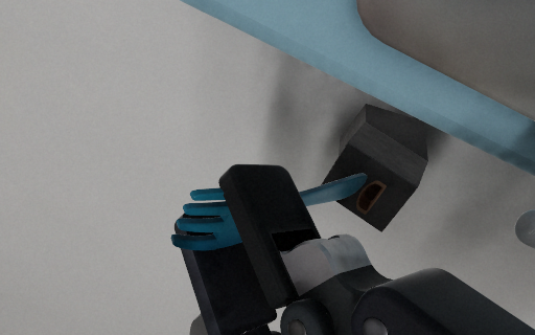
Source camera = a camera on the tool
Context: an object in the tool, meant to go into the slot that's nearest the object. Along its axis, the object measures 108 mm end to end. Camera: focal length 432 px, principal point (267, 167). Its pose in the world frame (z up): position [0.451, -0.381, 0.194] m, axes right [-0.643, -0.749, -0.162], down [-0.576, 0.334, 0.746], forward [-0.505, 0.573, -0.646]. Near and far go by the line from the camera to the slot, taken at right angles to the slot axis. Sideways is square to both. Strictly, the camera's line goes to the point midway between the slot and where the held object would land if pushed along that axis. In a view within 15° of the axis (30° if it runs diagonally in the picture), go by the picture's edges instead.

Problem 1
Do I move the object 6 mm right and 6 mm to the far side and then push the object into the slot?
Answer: Not yet. Swing the object's back end 17° right and 10° to the far side, pivoting on its leading end. Then make that move, and push it straight in.

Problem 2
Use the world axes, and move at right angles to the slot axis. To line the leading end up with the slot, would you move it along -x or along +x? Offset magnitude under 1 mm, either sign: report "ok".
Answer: -x

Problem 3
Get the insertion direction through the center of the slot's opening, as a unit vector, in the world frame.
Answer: [-0.47, 0.00, -0.88]

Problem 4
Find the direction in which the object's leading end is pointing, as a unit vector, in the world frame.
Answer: [-0.75, -0.03, -0.67]

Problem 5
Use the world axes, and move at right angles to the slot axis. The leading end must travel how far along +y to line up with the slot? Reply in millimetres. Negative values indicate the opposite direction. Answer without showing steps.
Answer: 2

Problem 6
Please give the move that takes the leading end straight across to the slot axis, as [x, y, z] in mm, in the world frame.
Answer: [-7.4, 1.9, 4.0]

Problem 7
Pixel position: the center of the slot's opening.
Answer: (368, 196)

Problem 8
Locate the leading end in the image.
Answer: (362, 181)

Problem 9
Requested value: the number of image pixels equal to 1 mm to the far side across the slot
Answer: 1.9

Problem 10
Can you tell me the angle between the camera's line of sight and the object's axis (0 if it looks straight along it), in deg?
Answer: 26

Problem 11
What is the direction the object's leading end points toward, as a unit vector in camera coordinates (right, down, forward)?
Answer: [0.61, -0.08, 0.79]

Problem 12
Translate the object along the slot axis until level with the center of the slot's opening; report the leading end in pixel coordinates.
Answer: (364, 179)

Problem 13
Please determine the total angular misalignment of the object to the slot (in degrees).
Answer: 20
